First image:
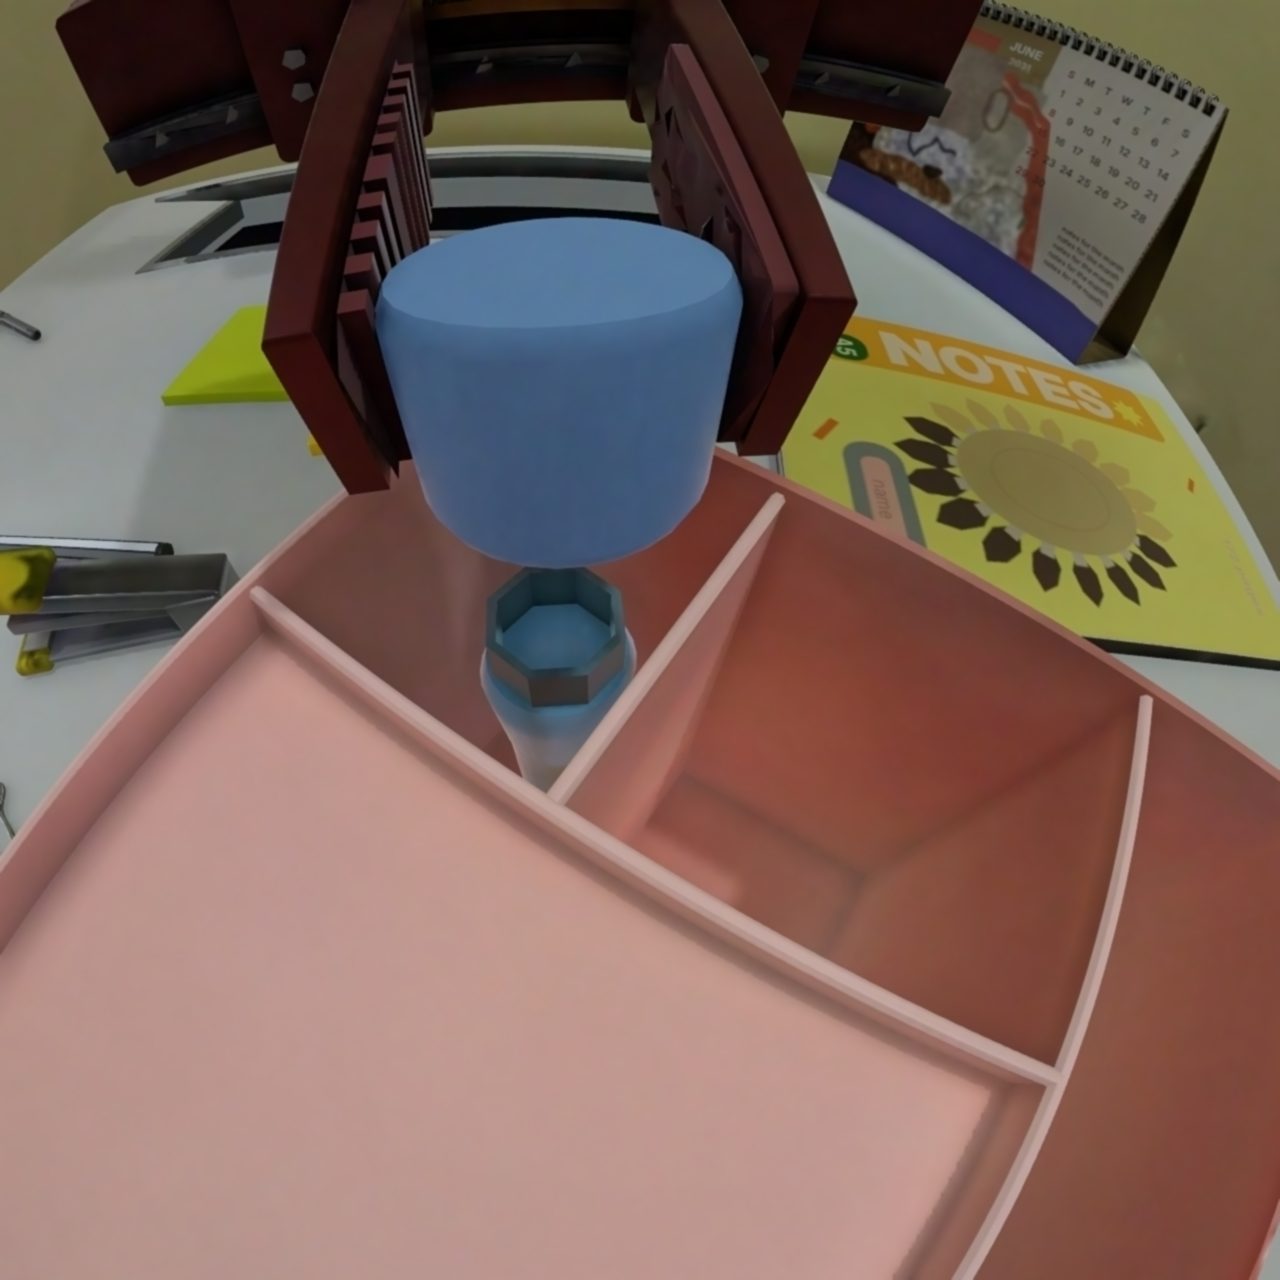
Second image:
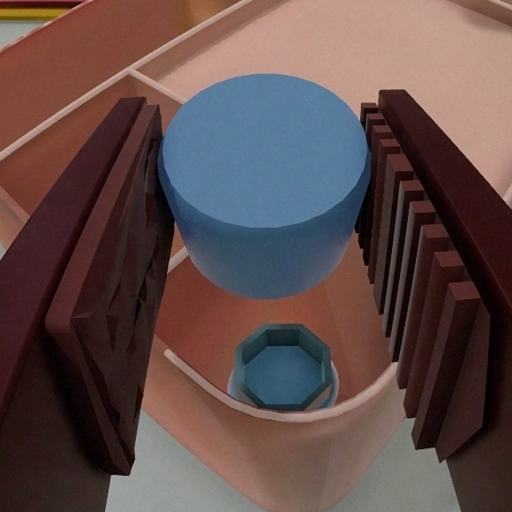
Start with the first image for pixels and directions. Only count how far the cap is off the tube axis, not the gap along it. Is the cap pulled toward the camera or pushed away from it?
pulled
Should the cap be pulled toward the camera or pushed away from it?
pushed
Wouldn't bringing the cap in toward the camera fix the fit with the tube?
No
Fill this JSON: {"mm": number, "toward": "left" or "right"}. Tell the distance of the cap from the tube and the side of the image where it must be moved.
{"mm": 2.1, "toward": "left"}
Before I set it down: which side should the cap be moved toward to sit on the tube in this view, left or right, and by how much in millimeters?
Left, 2.1 millimeters
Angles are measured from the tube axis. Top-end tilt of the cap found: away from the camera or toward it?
The top end is tilted 6° away from the camera.
